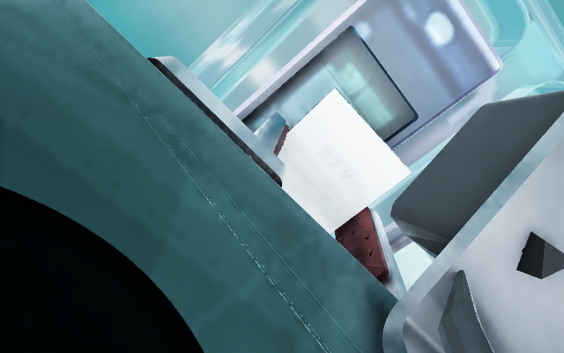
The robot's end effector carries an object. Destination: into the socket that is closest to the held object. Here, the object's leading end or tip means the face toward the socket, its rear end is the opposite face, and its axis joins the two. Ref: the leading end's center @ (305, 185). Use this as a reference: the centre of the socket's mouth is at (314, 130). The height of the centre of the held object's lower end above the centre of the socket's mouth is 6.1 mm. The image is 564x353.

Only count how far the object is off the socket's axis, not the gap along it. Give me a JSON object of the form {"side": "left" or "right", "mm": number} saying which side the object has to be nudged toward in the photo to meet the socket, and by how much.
{"side": "right", "mm": 2.8}

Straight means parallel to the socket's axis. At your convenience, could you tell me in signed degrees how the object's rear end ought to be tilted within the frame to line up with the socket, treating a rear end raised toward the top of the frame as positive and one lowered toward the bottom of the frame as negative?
+5°

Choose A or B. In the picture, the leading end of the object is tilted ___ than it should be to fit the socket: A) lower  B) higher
B

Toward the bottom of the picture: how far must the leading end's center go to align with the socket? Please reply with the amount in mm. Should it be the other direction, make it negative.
-21.0

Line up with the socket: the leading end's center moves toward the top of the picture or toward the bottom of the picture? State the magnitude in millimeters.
up, 21.0 mm

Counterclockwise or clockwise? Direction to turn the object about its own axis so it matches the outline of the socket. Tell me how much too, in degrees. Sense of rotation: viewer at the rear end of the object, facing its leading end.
clockwise, 4 degrees

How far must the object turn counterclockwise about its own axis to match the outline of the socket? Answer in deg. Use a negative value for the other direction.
-4

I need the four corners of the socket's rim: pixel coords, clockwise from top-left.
(214, 142), (351, 22), (421, 117), (282, 220)

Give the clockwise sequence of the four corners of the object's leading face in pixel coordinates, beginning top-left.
(214, 200), (334, 86), (408, 168), (283, 263)

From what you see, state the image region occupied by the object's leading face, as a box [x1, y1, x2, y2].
[214, 86, 408, 263]

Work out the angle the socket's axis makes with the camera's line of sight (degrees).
9 degrees

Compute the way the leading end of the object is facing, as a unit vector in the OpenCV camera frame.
[0.12, -0.37, 0.92]

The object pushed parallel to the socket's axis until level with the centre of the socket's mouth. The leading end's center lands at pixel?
(305, 181)

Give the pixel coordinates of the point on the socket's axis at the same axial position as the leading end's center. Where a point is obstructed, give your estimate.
(314, 133)

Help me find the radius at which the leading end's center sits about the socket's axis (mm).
21.2 mm
